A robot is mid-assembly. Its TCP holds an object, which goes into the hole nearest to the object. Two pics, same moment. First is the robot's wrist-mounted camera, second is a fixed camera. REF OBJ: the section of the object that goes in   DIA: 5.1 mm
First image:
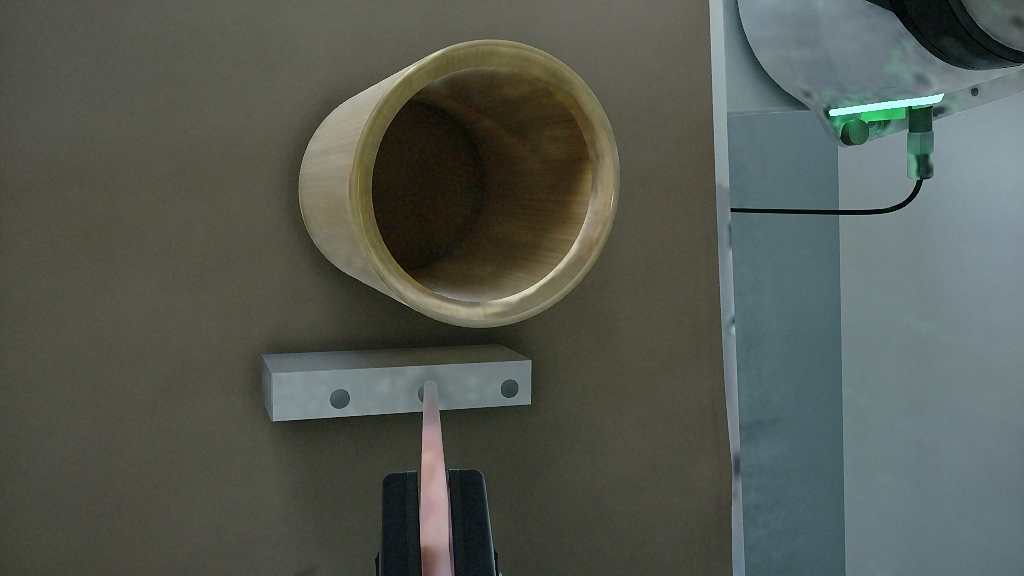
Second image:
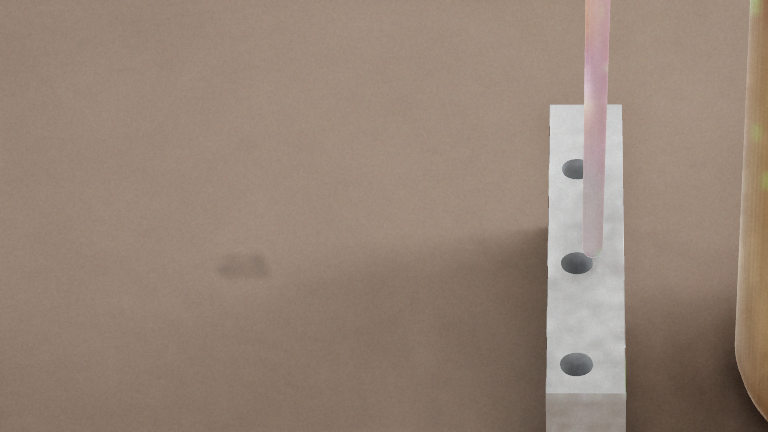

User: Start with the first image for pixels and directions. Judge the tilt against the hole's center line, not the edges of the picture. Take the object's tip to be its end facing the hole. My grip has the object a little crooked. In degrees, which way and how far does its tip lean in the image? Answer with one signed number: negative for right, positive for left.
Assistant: -14.0°
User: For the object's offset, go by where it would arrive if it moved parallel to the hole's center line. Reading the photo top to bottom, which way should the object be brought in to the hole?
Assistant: Toward the bottom
